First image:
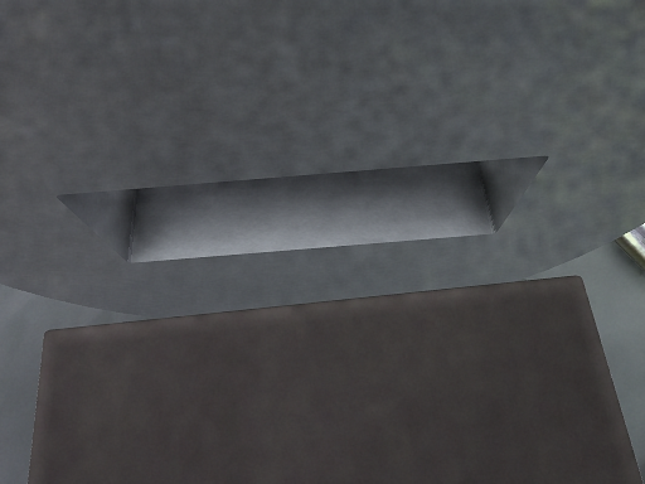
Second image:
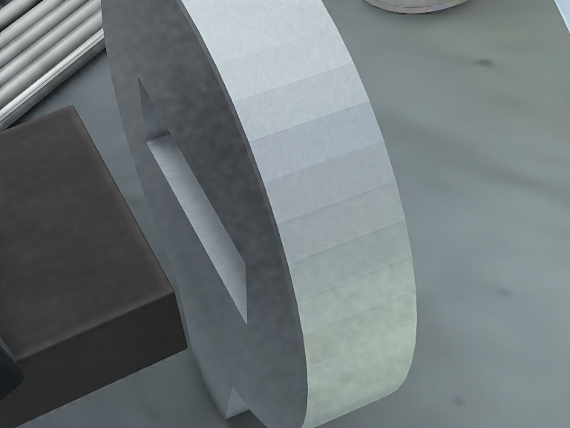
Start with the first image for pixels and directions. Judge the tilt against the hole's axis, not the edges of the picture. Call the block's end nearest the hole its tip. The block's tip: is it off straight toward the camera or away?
Toward, by 4°.
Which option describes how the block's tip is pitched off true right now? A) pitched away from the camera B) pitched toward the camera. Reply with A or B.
B
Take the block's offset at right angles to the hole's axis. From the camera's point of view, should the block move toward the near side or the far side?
Toward the near side.
